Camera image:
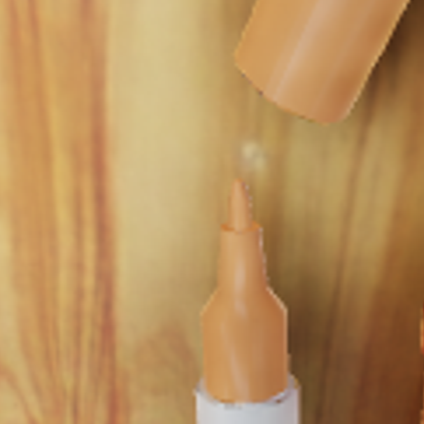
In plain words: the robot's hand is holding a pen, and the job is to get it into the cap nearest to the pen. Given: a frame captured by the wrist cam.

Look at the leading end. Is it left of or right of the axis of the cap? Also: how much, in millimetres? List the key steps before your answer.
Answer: Leading end at x=238, y=179, cap at x=290, y=87
Gap along the axis ≈ 10.8 mm
Pushed straight in, it lands at x=282, y=86
Its miss has a component of 7.9 px left
Scale that way ≈ 10.21 px/mm
Offset = 7.9 / 10.21 = 0.8 mm
Answer: Left, 0.8 mm

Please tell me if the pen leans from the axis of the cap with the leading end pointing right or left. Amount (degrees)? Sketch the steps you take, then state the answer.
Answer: Leading end at x=238, y=179
20 mm back along its center line: x=245, y=352
If it were straight, that would be at x=171, y=320
The difference has a component of 79.4 px right
At about 8.34 px/mm, that's 79.4 / 8.34 = 9.5 mm
Its back end leans asin(9.5 / 20) = 28° that way, so its leading end points left
Answer: Left, 28°

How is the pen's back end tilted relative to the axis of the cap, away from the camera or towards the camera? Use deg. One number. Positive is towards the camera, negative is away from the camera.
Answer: 8
